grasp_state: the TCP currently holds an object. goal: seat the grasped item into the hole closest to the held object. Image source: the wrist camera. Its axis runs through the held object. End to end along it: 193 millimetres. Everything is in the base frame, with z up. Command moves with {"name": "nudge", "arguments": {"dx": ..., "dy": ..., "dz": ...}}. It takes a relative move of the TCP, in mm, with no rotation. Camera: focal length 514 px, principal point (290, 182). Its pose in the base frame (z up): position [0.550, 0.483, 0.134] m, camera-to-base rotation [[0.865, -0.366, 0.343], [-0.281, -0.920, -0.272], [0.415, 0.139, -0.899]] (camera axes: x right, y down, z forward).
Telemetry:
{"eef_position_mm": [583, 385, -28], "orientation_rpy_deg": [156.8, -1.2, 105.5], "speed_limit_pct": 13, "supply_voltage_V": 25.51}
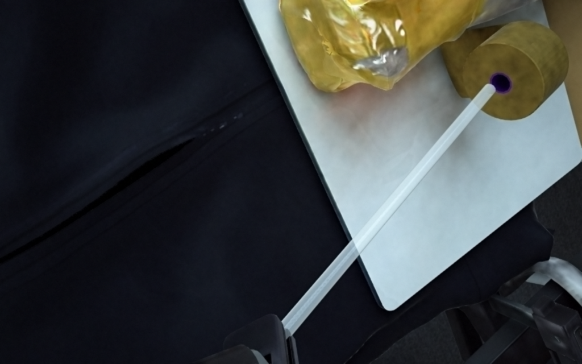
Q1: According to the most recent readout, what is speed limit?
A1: 13%

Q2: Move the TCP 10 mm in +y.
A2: {"name": "nudge", "arguments": {"dx": 0, "dy": 10, "dz": 0}}
